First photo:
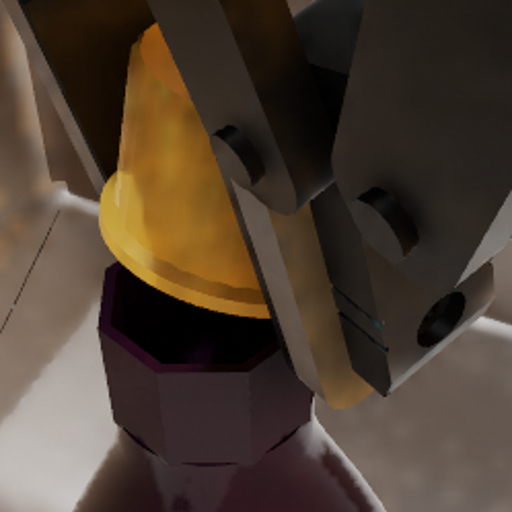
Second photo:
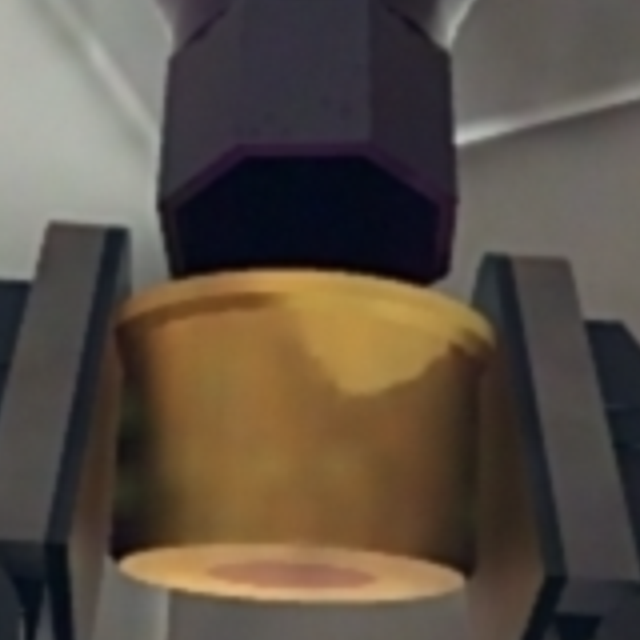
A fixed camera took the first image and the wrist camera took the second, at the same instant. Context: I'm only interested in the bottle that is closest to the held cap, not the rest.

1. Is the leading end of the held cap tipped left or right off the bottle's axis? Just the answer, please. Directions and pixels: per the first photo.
left

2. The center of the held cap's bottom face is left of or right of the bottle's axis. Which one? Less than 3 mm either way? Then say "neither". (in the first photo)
right

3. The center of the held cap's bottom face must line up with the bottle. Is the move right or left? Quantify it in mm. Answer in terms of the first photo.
left, 4.9 mm

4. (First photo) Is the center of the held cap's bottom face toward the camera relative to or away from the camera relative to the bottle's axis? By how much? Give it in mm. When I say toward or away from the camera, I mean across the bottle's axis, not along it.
away, 3.4 mm

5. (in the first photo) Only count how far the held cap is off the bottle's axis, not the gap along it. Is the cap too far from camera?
Yes

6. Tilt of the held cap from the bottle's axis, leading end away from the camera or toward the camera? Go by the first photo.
toward
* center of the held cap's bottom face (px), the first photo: [244, 231]
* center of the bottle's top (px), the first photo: [205, 296]
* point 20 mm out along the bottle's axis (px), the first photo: [194, 153]
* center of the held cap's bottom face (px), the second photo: [301, 344]
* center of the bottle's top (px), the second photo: [307, 241]
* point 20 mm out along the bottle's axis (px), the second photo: [304, 451]
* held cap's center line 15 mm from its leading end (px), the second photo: [293, 516]
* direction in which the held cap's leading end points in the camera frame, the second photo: [0.05, -0.97, 0.25]
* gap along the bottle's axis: 6.4 mm
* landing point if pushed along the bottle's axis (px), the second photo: [302, 282]
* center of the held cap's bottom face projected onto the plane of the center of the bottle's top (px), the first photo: [246, 274]

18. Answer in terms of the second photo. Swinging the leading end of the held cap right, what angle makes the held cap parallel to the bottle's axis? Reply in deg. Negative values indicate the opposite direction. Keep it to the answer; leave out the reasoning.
-1

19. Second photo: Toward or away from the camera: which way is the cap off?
Away from the camera

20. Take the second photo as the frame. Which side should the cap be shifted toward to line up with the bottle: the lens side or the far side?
the lens side
